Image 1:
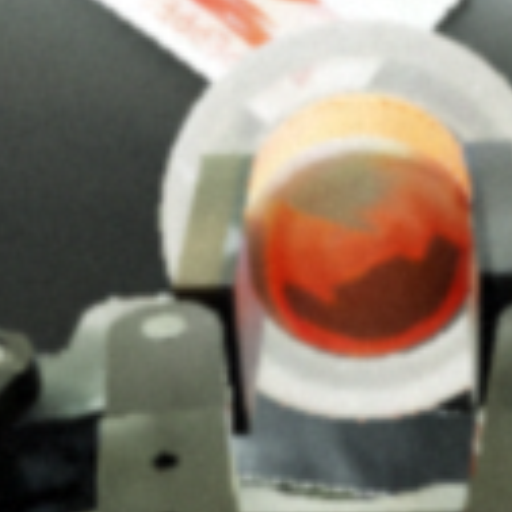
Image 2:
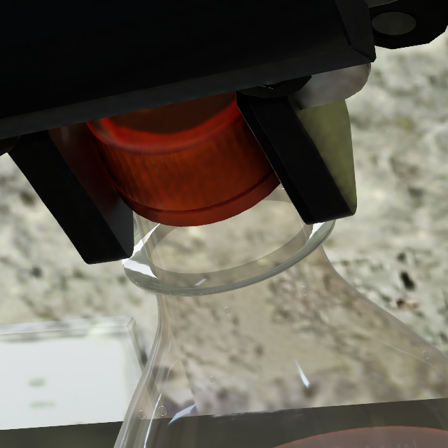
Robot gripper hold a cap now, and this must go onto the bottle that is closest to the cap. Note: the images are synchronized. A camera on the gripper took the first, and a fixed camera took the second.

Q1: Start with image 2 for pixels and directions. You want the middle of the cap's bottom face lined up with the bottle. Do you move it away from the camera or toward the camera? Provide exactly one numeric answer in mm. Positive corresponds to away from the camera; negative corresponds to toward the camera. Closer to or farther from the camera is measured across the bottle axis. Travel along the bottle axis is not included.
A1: -0.4

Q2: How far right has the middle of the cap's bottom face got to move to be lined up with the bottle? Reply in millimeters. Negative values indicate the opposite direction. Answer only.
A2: -0.7

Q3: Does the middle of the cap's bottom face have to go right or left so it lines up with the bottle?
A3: Left

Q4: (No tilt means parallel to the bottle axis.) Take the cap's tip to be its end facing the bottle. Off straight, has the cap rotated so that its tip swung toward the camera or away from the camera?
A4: Away from the camera
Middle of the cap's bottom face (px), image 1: [360, 202]
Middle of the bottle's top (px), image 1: [358, 209]
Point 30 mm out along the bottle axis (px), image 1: [354, 203]
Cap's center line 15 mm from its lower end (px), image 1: [361, 247]
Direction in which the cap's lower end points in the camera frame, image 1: [0.10, -0.41, 0.91]
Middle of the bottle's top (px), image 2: [226, 229]
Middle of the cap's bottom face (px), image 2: [207, 146]
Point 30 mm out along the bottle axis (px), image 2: [172, 50]
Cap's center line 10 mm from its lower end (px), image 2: [186, 103]
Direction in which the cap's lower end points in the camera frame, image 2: [0.28, 0.61, 0.74]
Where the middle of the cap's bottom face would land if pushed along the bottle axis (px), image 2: [230, 226]
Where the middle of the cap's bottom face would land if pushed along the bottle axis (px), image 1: [362, 205]

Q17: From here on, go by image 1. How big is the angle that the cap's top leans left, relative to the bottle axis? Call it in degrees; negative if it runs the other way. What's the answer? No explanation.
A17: -1

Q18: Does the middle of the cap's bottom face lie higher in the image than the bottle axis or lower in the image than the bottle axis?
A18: Higher

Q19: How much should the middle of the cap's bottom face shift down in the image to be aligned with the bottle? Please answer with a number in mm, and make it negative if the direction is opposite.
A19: 0.6

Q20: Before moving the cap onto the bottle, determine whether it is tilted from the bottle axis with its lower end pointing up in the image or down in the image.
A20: Up

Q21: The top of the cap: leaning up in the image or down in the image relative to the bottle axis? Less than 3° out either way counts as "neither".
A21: Down
